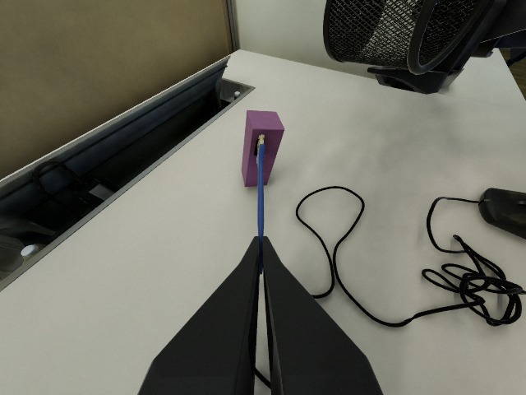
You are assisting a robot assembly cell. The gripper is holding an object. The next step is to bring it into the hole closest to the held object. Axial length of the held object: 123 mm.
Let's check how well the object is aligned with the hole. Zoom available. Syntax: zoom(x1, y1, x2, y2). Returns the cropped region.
zoom(220, 100, 350, 230)
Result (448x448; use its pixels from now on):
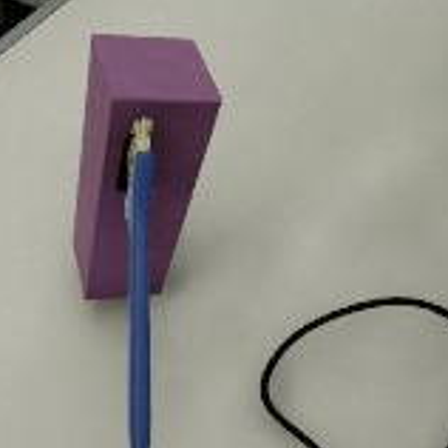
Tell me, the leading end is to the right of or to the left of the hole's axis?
right
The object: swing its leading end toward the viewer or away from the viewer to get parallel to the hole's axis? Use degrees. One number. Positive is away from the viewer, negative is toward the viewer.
-4
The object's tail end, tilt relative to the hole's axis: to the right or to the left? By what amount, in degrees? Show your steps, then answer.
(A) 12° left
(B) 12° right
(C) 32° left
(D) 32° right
Leading end at (138, 141)
50 mm back along its center line: (138, 275)
If it were straight, that would be at (182, 273)
The difference has a component of 42.2 px to the left
At about 4.05 px/mm, that's 42.2 / 4.05 = 10.4 mm
Its tail end leans asin(10.4 / 50) = 12° that way, so its leading end points to the right
Final answer: A
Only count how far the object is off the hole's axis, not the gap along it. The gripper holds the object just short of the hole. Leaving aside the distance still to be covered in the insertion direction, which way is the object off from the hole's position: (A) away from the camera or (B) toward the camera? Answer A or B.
B
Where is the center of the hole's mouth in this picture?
(132, 162)
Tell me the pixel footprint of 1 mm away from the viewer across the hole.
2.5
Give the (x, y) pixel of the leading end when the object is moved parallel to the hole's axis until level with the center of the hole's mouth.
(137, 138)
